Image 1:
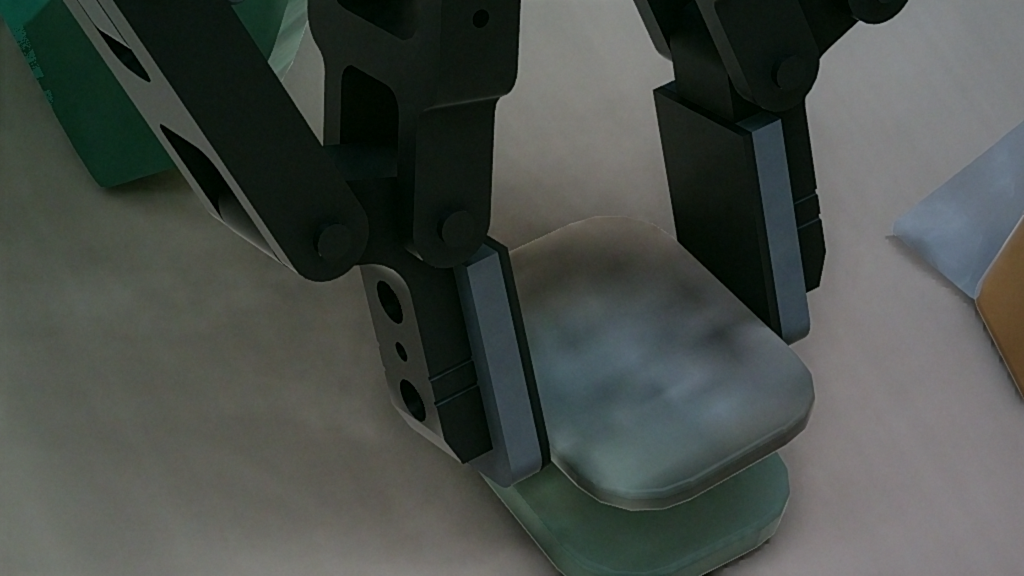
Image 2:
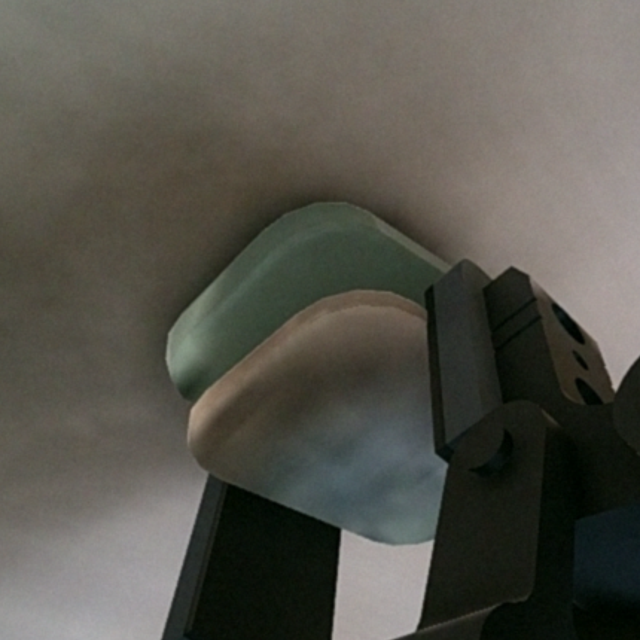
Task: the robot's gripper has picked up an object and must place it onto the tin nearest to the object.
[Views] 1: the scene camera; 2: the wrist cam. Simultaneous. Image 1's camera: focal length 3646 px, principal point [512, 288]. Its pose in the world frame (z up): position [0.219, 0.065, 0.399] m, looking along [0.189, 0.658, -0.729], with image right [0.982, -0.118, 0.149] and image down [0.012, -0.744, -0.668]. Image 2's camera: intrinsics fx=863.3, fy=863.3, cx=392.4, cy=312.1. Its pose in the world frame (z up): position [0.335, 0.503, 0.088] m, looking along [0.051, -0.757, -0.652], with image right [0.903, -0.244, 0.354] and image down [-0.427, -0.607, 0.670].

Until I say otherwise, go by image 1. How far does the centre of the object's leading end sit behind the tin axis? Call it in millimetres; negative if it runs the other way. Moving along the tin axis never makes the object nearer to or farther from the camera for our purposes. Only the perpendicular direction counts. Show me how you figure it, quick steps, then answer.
Image 1: leading end at [625, 366], tin at [610, 421]
Image 2: leading end at [386, 425], tin at [357, 359]
Let g be the gap along the axis, d the offset away from image 1's camera, and s the offset to the right in image 1
s ≈ 0.0 mm
In image 1 it looks 8.1 mm out along the axis: 0.66 g + 0.75 d = 8.1
In image 2 it looks 10.5 mm out along the axis: 0.78 g - 0.6 d + 0.2 s = 10.5
Solving: g = 13.0 mm, d = -0.6 mm
So: -0.6
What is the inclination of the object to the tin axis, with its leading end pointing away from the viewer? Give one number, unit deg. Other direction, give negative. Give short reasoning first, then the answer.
If it were straight, the object would be seen about 42° from end-on
It's seen about 45° from end-on
Its rear end leans 45 - 42 = 3° away from the viewer, so its leading end points toward the viewer
So: -3
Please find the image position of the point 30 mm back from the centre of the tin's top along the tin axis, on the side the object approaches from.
[647, 282]
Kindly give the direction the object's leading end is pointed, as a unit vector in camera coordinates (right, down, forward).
[0.01, 0.72, 0.69]
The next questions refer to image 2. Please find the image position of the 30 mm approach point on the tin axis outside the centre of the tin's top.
[431, 517]
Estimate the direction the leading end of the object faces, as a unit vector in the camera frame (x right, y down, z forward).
[-0.19, -0.67, 0.72]
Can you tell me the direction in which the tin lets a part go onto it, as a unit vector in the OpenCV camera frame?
[-0.35, -0.67, 0.65]
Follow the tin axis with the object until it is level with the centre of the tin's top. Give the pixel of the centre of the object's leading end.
[357, 362]
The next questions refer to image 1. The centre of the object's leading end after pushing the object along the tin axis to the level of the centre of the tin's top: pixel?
[610, 424]
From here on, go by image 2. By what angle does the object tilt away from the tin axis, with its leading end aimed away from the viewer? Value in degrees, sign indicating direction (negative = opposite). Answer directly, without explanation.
5
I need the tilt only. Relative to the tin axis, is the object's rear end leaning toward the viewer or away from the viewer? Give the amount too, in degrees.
5 deg toward
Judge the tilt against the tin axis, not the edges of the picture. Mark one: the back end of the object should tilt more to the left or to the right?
right
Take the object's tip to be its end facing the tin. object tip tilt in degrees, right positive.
9
